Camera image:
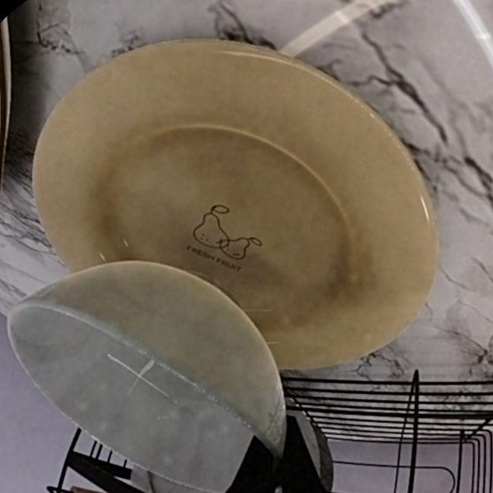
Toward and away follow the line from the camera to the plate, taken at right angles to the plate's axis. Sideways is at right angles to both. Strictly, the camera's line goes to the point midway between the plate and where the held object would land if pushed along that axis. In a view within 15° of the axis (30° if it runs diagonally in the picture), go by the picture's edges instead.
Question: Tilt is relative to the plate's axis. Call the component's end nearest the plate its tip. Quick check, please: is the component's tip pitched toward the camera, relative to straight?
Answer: No
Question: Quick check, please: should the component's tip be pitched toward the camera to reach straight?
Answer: Yes
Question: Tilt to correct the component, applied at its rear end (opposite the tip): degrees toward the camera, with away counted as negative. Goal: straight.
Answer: -14°
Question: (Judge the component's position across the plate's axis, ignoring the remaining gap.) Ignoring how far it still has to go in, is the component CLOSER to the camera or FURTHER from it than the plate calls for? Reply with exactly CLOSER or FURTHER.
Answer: FURTHER
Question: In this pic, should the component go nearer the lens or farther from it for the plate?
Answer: Nearer
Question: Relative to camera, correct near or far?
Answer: Near
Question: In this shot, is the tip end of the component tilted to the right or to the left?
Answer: It's tilted to the right.
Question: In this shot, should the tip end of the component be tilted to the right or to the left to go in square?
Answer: It should be tilted to the left.
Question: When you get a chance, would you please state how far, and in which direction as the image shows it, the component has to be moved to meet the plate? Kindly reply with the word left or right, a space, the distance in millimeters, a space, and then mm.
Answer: left 4.5 mm
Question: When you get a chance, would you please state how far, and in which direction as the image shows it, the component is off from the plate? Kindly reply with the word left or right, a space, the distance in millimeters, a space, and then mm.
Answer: right 4.5 mm
